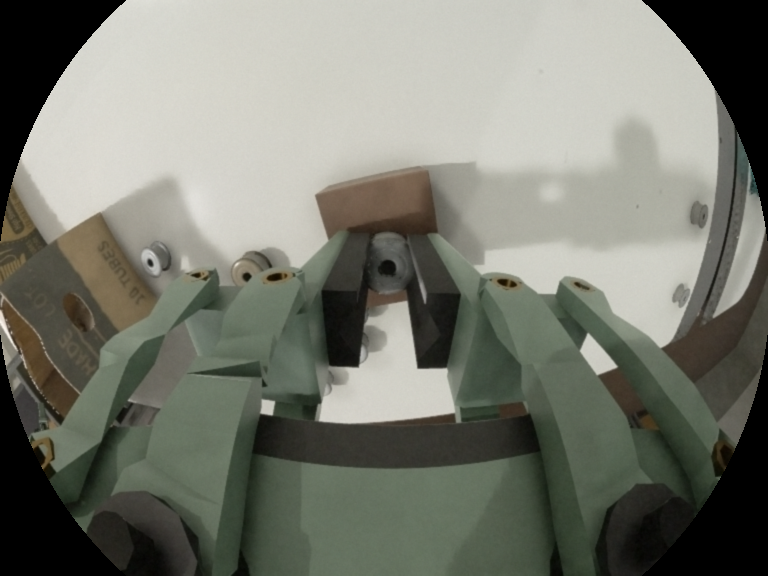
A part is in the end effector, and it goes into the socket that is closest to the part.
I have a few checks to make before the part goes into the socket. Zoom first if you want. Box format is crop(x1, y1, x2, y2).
crop(310, 190, 430, 310)
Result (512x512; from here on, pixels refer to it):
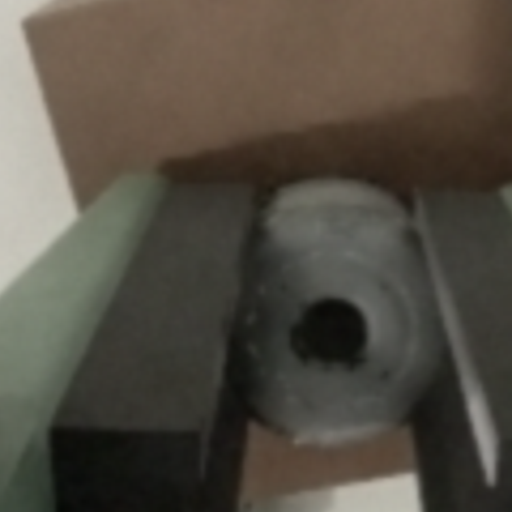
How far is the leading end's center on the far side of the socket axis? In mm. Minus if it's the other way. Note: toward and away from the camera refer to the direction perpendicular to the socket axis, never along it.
-1.5
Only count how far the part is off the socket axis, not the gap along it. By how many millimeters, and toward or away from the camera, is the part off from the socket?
1.5 mm toward the camera.
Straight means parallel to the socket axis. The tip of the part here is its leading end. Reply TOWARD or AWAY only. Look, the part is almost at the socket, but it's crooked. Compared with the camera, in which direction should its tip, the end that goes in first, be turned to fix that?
TOWARD
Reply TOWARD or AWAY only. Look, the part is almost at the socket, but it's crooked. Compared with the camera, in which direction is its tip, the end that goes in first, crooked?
AWAY
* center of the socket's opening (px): [330, 297]
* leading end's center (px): [331, 288]
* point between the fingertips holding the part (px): [332, 306]
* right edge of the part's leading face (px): [448, 286]
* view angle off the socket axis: 23°
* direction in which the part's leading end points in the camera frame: [0.00, -0.42, 0.91]
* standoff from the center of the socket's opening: 1.4 mm
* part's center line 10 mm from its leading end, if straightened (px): [332, 333]
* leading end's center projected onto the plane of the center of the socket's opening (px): [331, 283]
